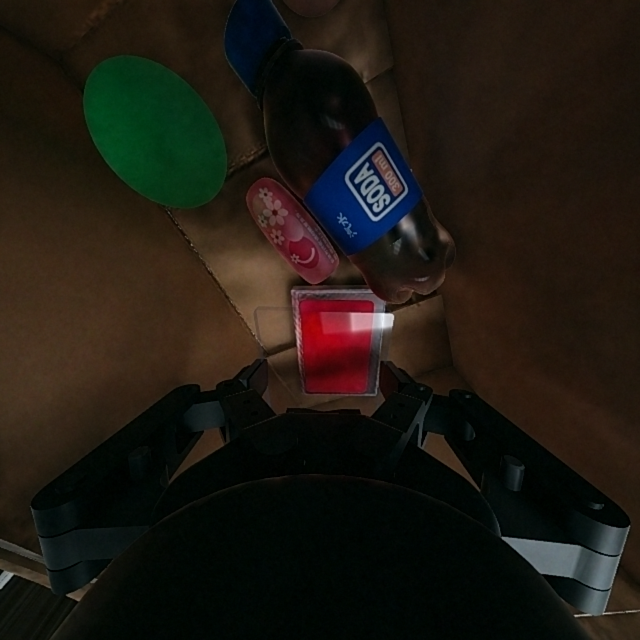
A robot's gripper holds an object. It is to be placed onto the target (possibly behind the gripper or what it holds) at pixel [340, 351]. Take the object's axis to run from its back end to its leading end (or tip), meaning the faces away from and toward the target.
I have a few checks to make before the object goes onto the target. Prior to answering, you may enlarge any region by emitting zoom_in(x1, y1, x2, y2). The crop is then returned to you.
zoom_in(220, 190, 490, 460)
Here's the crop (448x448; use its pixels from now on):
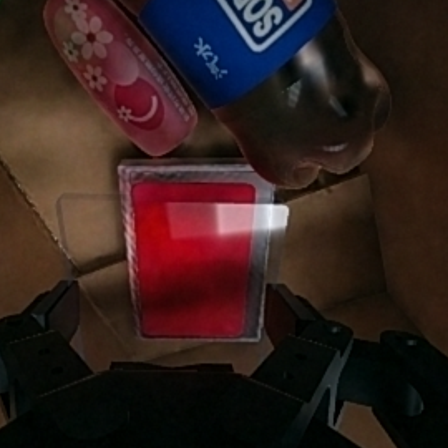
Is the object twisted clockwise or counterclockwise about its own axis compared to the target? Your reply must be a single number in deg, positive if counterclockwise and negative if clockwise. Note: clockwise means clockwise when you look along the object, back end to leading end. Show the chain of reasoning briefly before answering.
Across its leading end, its midline runs from [79, 323] to [268, 327]
Matched to the target, that would run from [79, 325] to [268, 325]
So it's rolled about 2° clockwise
Answer: -2
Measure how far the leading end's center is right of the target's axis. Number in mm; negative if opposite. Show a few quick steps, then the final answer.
Leading end at [173, 325], target at [199, 267]
Gap along the axis ≈ 52.1 mm
Pushed straight on, it lands at [174, 258]
Its miss has a component of 24.8 px left
Scale that way ≈ 1.7 px/mm
Offset = 24.8 / 1.7 = 14.6 mm
Answer: -14.6
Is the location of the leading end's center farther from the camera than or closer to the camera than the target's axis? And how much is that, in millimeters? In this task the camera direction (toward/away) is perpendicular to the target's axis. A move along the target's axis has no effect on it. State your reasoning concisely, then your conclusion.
Leading end at [173, 325], target at [199, 267]
Gap along the axis ≈ 52.1 mm
Pushed straight on, it lands at [174, 258]
Its miss has a component of 10.7 px closer to the camera
Scale that way ≈ 1.39 px/mm
Offset = 10.7 / 1.39 = 7.7 mm
Answer: 7.7 mm closer
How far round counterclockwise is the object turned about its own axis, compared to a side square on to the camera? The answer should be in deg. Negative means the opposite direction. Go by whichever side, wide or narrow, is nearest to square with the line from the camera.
-1
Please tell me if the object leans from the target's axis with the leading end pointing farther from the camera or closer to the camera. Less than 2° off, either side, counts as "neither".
neither
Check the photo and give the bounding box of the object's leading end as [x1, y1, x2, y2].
[59, 193, 294, 415]
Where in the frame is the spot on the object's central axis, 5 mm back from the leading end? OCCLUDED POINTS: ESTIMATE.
[173, 334]
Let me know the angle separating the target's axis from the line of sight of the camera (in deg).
37
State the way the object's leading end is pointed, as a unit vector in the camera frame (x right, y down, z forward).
[0.02, -0.46, 0.89]
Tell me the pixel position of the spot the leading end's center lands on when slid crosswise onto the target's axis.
[206, 336]
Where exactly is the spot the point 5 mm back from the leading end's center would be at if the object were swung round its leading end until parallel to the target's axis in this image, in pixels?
[173, 334]
